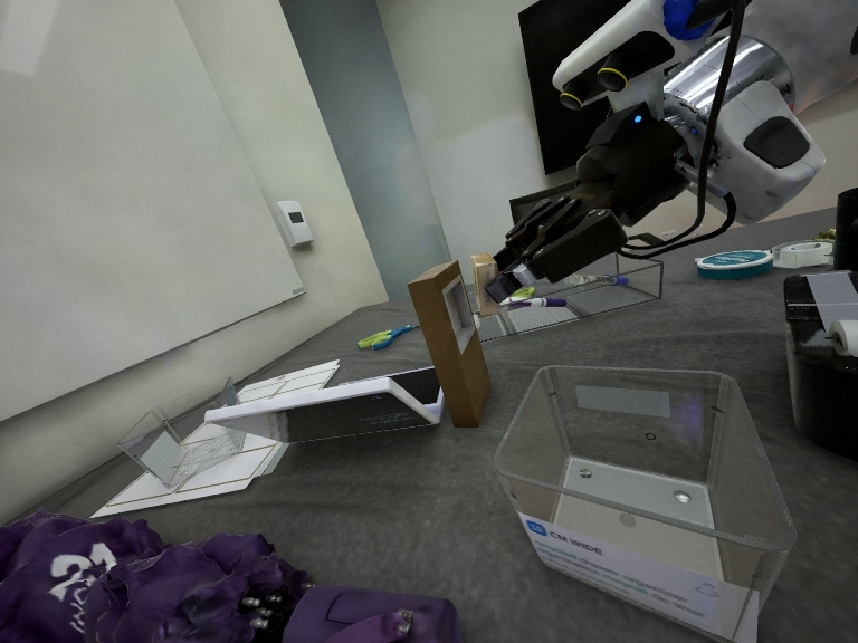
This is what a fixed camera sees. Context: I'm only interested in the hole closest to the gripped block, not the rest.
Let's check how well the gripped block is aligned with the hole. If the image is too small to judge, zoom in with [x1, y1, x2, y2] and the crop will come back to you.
[380, 190, 590, 400]
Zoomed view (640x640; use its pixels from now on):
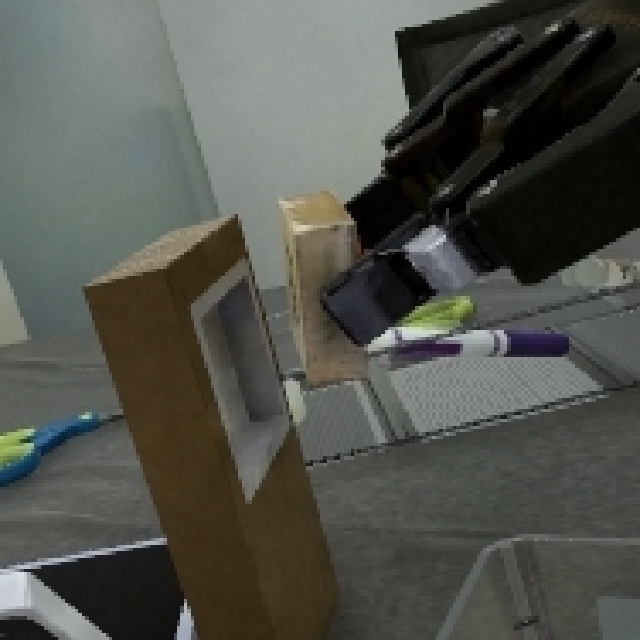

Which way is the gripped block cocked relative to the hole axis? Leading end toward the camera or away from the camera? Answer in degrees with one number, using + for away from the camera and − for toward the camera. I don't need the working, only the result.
-20

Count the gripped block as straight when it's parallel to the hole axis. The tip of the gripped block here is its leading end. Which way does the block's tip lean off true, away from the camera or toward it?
Toward

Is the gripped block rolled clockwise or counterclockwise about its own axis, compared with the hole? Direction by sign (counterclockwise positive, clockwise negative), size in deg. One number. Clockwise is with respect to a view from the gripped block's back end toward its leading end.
6

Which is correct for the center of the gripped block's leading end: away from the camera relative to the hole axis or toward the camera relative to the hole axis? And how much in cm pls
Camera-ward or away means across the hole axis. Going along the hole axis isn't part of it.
Can't tell exactly from this view: somewhere between 0.5 cm away and 1.9 cm away. I'd look again from closer, or from another side.

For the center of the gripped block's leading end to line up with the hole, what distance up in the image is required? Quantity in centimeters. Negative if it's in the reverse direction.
-2.4

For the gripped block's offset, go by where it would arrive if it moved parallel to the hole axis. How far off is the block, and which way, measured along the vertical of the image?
24 mm toward the top

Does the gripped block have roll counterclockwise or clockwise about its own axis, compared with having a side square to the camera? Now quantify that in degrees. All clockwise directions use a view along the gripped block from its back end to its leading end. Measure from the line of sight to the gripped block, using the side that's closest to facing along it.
Counterclockwise, 19 deg

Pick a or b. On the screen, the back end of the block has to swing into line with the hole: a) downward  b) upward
b

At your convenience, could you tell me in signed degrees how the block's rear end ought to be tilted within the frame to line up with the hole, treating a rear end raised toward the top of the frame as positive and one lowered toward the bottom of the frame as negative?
+2°

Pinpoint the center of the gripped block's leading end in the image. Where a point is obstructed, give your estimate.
(292, 289)

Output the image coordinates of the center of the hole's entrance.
(246, 373)

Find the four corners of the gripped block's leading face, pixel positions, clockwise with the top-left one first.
(276, 198), (293, 233), (310, 388), (292, 334)

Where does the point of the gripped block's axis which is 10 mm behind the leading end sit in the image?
(323, 284)

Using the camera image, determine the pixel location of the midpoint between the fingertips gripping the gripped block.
(321, 297)

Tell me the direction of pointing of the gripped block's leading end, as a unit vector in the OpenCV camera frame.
[-0.98, 0.14, 0.10]

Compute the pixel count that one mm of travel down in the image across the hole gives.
3.0

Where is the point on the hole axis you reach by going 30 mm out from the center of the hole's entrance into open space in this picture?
(335, 357)

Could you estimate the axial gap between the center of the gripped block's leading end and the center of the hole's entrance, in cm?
1.8 cm

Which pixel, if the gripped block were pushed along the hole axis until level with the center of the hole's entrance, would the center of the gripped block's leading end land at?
(240, 300)
